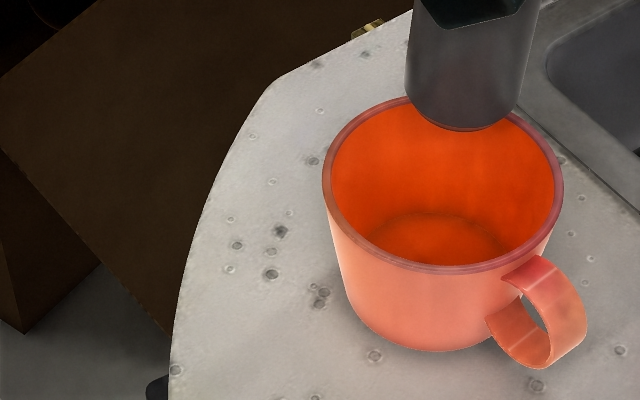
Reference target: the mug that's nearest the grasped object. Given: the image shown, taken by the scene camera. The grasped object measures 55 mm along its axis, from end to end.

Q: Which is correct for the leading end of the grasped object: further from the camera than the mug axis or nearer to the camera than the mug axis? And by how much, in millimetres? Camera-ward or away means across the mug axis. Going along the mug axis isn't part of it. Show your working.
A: Bottom at [459, 95], mug at [442, 177]
Gap along the axis ≈ 5.9 mm
Pushed straight in, it lands at [457, 112]
Its miss has a component of 65.8 px further from the camera
Scale that way ≈ 3.03 px/mm
Offset = 65.8 / 3.03 = 21.7 mm
Final answer: further, 21.7 mm
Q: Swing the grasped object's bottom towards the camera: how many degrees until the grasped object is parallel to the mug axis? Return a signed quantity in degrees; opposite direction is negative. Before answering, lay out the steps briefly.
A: If it were straight, the grasped object would be seen about 45° from end-on
It's seen about 43° from end-on
Its top leans 45 - 43 = 2° nearer to the camera, so its bottom points further from the camera
Final answer: 2
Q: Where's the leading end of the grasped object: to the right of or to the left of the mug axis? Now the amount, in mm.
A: right, 2.0 mm
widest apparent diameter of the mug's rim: 224 px
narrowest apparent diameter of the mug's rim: 166 px
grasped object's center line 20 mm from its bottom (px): [470, 37]
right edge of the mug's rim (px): [555, 188]
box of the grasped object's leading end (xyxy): [408, 58, 510, 134]
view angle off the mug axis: 42 deg
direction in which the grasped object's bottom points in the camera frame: [-0.06, 0.62, 0.78]
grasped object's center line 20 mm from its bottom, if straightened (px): [465, 34]
